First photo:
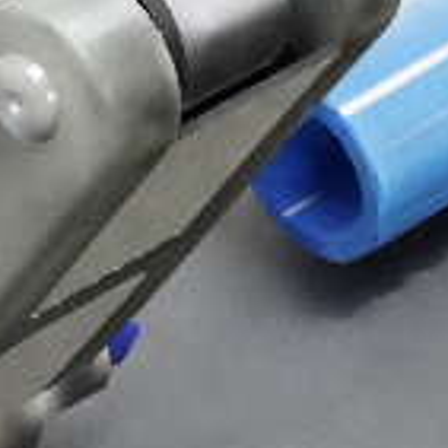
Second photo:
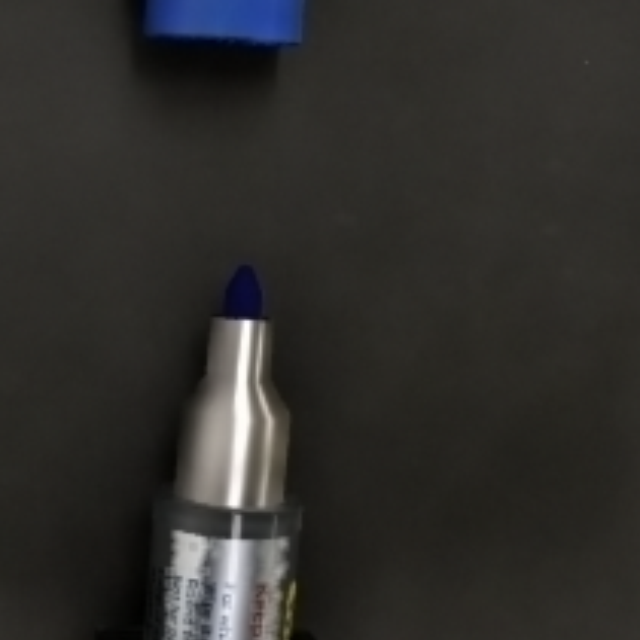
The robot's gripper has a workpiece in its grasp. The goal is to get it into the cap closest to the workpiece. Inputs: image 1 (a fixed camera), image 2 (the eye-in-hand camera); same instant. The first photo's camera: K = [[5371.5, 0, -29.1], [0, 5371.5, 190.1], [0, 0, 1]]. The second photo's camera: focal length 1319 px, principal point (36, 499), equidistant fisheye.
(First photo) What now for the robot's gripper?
Tilt the workpiece's back end 4.5° toward the bottom of the picture and 3.7° to the far side, pivoting on its leading end. Shift the workpiece 4 mm toward the top of the picture and 3 mm to the far side. Then push it straight in.

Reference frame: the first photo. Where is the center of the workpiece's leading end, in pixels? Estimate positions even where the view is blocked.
(135, 326)

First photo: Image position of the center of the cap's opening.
(307, 172)

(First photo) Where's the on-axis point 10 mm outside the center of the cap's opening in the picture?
(227, 220)

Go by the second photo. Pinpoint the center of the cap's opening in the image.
(222, 40)

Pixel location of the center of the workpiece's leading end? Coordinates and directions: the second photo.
(246, 263)

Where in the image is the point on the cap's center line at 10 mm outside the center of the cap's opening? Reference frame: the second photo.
(217, 128)

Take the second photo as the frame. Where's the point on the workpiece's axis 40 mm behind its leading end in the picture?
(220, 596)

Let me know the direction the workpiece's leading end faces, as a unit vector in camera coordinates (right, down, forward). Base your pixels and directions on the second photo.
[0.05, -0.97, -0.23]

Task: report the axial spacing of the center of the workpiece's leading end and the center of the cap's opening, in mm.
25 mm

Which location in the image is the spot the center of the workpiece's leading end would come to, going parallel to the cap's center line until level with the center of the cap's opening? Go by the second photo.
(259, 43)

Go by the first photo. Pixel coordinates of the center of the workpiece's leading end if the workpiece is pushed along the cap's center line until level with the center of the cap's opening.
(344, 200)

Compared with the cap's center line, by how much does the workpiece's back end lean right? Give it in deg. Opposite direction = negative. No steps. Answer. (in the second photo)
0.3
